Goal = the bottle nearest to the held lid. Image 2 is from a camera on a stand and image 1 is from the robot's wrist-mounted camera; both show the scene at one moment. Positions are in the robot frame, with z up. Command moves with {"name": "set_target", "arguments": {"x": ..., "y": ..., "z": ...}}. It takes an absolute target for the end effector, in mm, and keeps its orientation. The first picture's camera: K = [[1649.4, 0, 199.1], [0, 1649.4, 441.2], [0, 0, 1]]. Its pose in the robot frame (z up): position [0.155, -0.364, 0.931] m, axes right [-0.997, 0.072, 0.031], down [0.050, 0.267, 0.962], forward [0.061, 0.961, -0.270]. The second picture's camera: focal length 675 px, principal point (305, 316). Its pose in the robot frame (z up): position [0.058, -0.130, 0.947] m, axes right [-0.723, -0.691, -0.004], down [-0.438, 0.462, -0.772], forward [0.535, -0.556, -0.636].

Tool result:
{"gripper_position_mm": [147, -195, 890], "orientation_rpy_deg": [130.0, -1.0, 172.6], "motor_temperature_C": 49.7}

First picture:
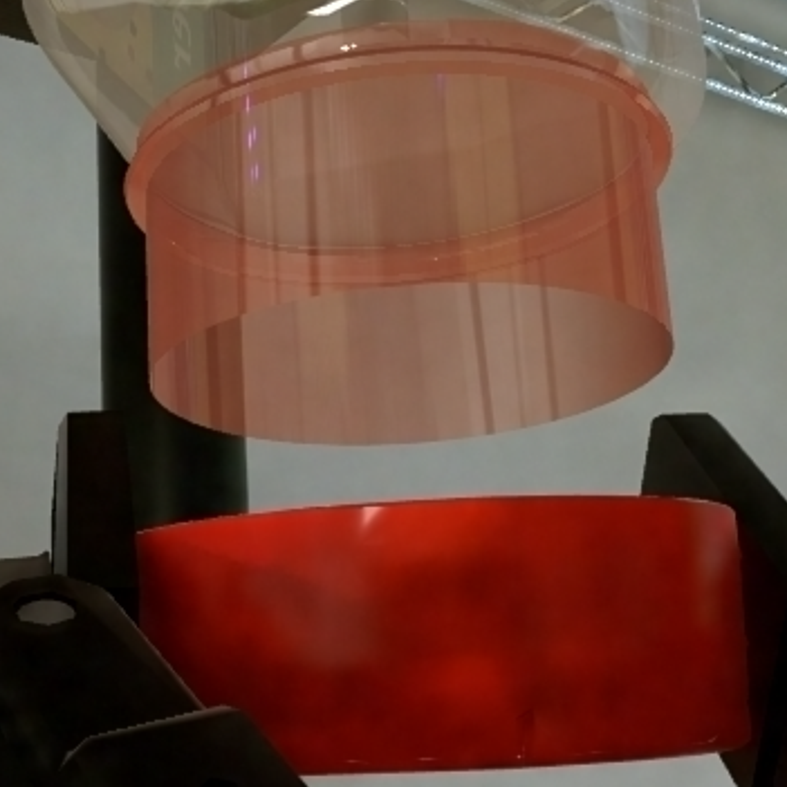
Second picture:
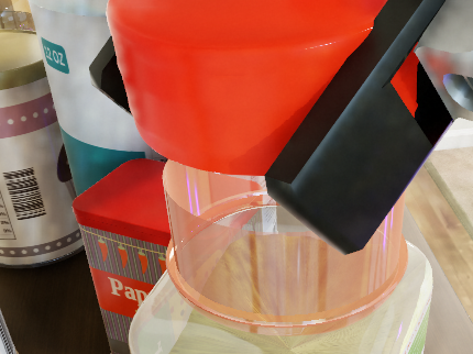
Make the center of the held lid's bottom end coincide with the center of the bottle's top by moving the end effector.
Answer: {"name": "set_target", "arguments": {"x": 147, "y": -195, "z": 857}}
